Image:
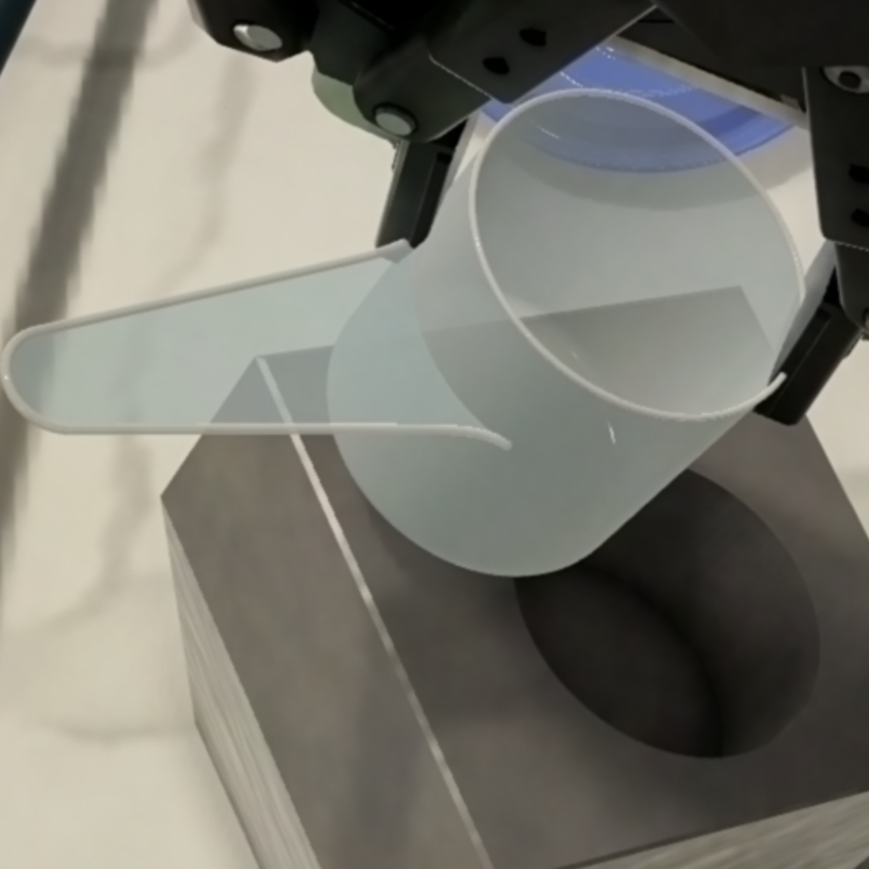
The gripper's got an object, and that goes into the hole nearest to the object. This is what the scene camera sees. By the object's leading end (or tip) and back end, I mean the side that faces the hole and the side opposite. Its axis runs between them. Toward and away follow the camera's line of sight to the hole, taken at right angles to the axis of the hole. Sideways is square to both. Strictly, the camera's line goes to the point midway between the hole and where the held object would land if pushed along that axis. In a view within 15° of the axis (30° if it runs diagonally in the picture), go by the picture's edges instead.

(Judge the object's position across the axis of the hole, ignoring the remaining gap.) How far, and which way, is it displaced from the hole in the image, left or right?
35.2 mm left
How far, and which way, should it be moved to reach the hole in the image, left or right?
35.2 mm right
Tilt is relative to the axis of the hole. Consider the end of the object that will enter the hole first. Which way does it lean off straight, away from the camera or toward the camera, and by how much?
Away from the camera, 2°
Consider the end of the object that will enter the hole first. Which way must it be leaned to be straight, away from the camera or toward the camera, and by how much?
Toward the camera, 2°
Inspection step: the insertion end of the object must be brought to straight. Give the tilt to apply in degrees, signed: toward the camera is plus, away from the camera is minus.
2°
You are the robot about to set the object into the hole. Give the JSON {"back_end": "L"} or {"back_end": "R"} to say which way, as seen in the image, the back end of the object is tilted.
{"back_end": "R"}
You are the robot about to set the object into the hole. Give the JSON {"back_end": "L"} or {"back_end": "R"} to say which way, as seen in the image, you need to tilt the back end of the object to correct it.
{"back_end": "L"}
